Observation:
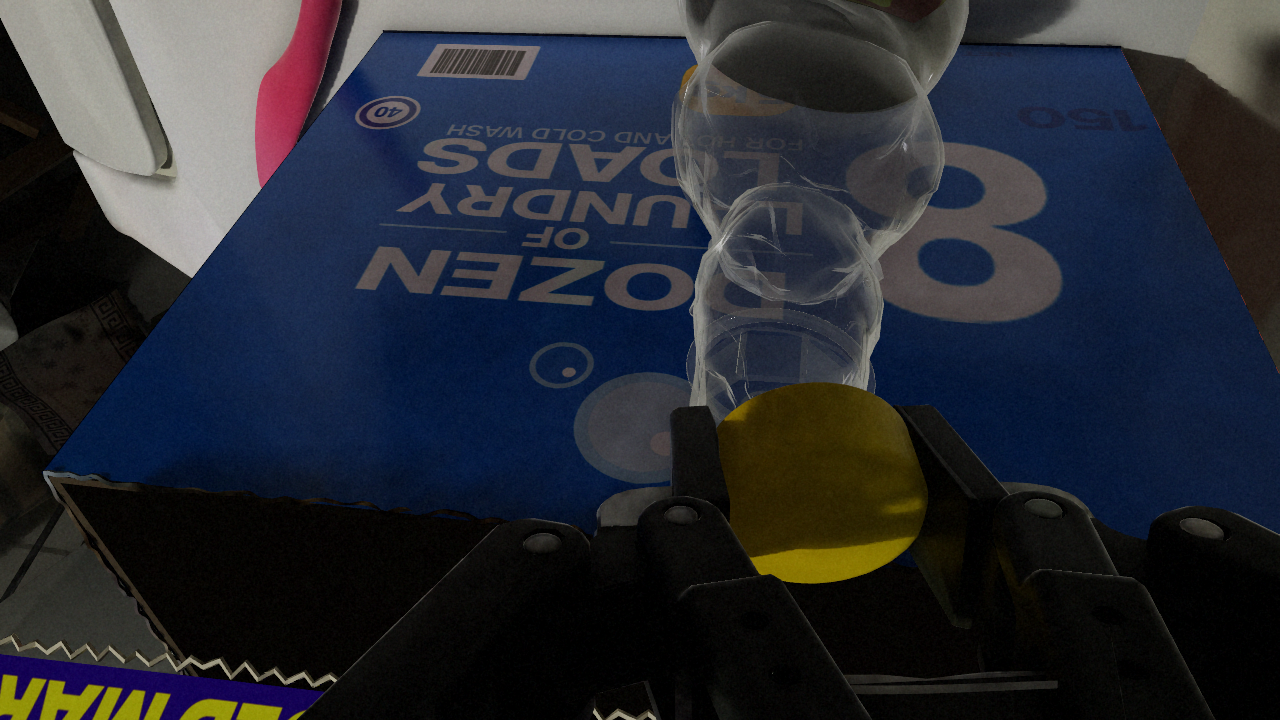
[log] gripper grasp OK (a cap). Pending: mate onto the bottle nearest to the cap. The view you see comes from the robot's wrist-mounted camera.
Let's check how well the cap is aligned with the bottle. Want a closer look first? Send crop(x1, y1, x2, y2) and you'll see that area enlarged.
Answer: crop(610, 240, 1030, 660)
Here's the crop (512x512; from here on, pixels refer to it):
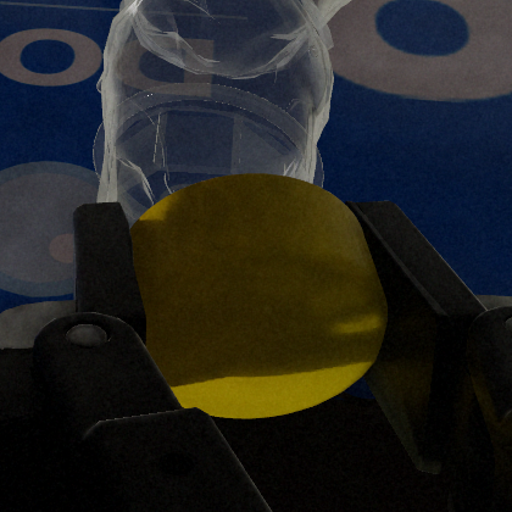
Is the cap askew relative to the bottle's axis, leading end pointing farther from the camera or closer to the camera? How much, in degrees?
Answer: Farther, 3°
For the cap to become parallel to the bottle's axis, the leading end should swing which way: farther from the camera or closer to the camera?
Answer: Closer
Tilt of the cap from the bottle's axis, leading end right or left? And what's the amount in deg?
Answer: Left, 11°
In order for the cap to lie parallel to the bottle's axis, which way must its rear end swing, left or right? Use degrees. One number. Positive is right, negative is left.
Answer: -11
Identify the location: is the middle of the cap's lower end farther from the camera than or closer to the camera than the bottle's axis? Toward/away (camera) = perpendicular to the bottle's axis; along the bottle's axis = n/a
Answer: Closer
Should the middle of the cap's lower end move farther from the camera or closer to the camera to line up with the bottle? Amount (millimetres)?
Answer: Farther, 1 mm
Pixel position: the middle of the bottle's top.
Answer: (193, 234)
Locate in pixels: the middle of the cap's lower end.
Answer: (240, 262)
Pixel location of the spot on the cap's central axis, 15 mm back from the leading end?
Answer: (258, 344)
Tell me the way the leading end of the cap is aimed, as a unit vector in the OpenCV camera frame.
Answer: [-0.03, -0.65, 0.76]
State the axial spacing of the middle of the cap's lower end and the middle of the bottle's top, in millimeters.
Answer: 5 mm
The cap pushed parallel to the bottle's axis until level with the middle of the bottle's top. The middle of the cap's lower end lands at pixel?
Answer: (241, 234)
